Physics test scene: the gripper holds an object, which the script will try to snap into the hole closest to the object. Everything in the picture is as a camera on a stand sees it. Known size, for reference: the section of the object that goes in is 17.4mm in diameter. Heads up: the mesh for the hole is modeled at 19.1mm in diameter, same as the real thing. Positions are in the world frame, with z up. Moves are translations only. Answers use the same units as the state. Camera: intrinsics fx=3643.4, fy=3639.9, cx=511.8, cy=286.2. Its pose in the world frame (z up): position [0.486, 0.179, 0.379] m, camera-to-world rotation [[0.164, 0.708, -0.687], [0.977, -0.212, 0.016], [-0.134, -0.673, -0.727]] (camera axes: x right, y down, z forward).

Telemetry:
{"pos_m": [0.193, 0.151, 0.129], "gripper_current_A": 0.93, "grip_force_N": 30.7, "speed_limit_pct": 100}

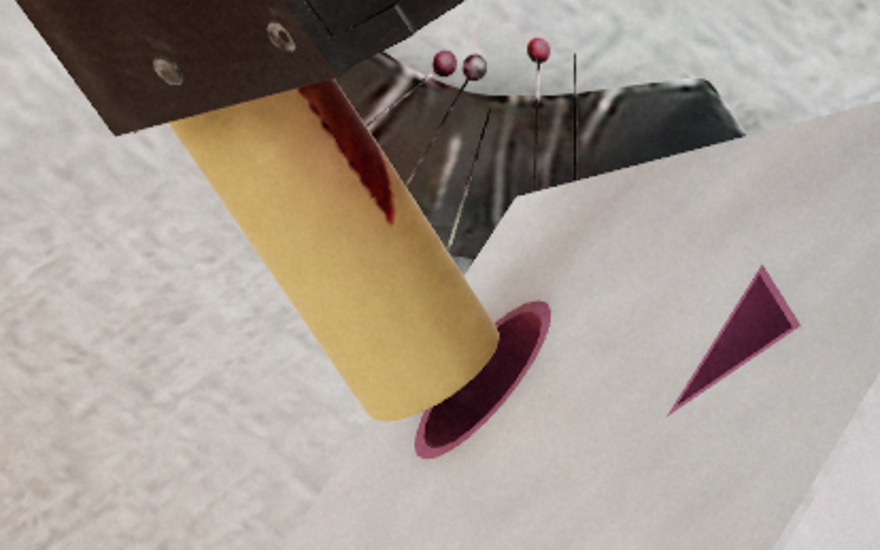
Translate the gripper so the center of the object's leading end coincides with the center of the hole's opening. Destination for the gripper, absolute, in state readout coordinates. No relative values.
[0.192, 0.156, 0.126]
